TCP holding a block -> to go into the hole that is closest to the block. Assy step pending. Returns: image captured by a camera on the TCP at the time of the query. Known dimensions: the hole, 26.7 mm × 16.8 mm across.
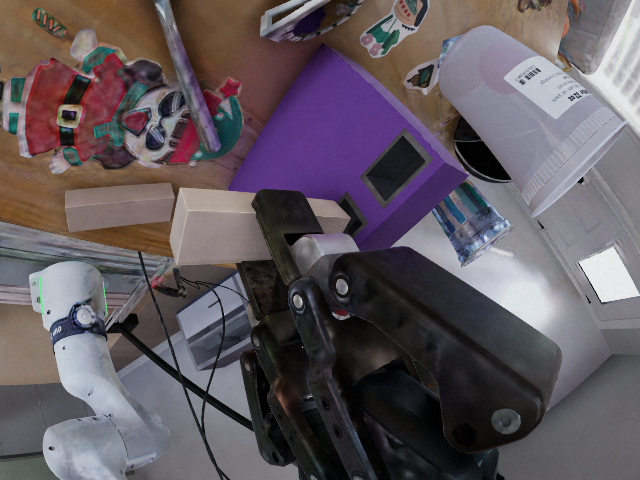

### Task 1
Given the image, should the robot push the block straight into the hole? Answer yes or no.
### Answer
No. Swing the block's rear end 6° toward the viewer, pivoting on its leading end. Twist it 14° clockwise, as seen from its rear end. Shift the block 0.8 mm toward the top of the picture and 1.8 mm away from the viewer. Then guide it straight in.
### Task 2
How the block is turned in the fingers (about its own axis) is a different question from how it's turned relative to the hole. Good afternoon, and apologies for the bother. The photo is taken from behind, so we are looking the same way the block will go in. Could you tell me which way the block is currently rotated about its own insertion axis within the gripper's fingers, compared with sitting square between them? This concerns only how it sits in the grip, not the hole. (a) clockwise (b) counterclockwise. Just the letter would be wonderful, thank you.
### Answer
b
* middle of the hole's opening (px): [337, 227]
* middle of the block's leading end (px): [331, 229]
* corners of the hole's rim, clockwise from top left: [345, 197], [362, 224], [329, 256], [315, 230]
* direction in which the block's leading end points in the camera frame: [0.76, -0.01, 0.66]
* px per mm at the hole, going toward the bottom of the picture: 2.0
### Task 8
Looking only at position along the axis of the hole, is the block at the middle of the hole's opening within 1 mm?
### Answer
no
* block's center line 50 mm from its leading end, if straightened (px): [245, 231]
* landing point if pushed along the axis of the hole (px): [340, 229]
